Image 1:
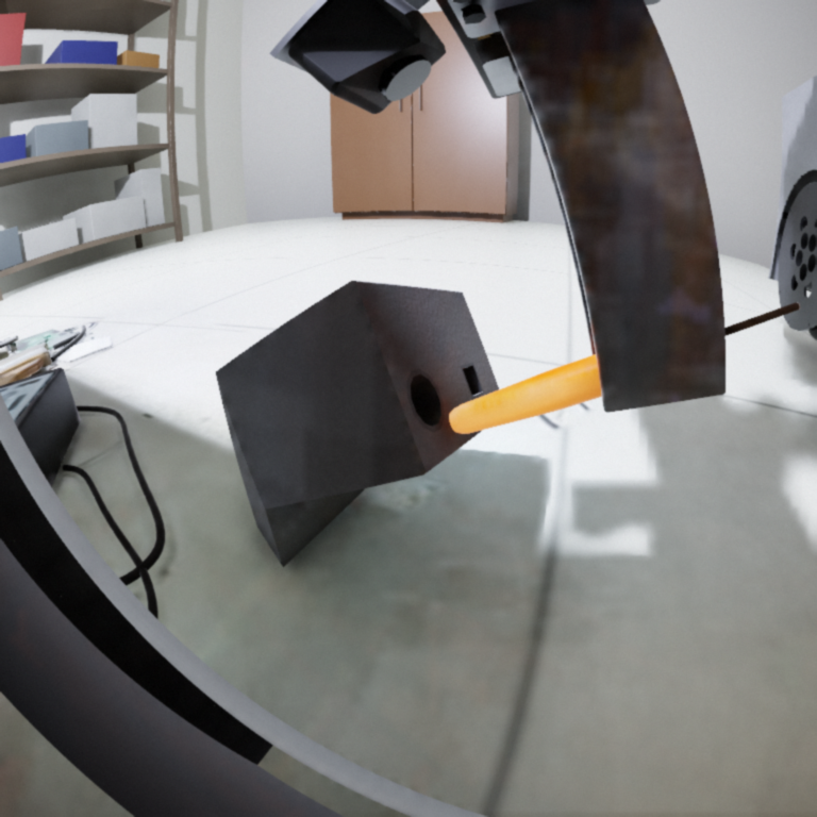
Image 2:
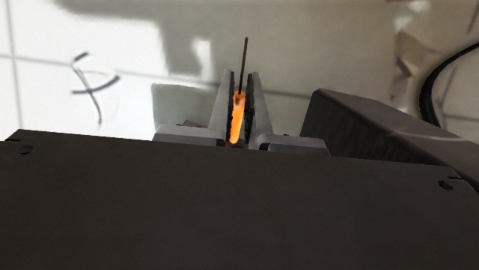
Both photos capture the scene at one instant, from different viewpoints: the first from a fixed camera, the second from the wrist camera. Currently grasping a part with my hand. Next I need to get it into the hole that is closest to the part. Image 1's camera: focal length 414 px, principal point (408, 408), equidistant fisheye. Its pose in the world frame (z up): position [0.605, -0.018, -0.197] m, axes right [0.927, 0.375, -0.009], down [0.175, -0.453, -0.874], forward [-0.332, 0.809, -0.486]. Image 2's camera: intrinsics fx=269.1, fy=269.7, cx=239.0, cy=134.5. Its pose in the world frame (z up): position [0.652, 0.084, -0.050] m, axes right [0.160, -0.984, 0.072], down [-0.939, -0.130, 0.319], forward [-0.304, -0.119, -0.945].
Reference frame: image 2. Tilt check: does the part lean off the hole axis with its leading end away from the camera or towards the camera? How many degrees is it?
towards, 1°
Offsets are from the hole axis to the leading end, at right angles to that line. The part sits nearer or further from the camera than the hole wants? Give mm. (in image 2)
Further, 7.8 mm.
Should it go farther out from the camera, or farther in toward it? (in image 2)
Farther in toward the camera, 7.8 mm.
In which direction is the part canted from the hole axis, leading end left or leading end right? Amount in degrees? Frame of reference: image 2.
right, 4°
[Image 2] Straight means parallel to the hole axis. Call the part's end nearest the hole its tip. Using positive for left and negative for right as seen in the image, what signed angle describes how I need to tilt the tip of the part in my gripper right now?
4°
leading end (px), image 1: (454, 422)
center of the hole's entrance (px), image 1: (426, 400)
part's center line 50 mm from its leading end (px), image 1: (663, 352)
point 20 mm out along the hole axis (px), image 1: (507, 371)
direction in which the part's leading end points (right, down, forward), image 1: [-0.84, 0.29, 0.46]
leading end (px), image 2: (233, 141)
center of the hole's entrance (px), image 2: (237, 151)
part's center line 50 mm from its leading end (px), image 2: (240, 89)
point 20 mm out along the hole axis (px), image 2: (242, 134)
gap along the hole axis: 1.4 mm
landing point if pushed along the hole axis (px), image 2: (233, 142)
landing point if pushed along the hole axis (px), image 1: (448, 423)
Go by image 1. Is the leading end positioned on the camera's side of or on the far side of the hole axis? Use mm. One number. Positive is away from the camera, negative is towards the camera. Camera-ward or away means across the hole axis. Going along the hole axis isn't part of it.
6.6
